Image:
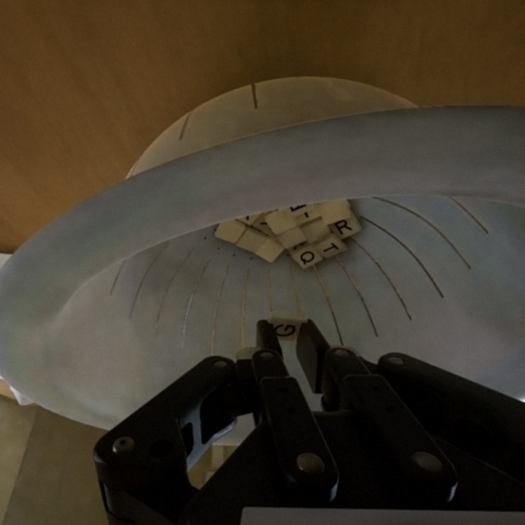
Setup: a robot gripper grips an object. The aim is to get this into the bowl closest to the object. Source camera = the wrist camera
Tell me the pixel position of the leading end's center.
(282, 323)
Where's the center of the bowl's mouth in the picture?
(282, 289)
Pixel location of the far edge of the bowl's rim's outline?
(291, 360)
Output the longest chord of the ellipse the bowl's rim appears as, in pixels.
400
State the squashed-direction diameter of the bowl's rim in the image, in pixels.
248
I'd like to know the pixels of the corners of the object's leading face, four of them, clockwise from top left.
(271, 309), (307, 314), (293, 335), (260, 331)
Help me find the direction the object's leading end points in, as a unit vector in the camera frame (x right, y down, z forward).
[-0.01, -0.76, 0.65]
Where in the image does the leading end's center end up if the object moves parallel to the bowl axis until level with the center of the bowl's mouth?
(277, 278)
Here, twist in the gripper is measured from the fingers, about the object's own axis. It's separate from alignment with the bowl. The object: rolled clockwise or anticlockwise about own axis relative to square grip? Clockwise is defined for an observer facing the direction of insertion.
clockwise
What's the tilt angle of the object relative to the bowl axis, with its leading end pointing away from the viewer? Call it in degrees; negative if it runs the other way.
6
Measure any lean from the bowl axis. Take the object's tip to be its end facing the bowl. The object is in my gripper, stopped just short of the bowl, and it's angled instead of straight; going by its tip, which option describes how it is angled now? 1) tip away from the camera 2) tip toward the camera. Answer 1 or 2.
1
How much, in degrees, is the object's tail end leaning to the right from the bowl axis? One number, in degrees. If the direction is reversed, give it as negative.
2
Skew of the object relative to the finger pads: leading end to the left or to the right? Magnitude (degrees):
0 deg
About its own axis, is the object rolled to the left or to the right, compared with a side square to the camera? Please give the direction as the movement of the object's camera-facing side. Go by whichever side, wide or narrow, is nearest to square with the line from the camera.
right
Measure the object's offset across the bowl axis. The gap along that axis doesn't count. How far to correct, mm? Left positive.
-2 mm
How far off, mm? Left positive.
2 mm
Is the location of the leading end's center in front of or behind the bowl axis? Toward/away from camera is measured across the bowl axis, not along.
in front
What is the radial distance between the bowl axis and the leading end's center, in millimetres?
12
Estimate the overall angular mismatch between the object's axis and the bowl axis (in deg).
6
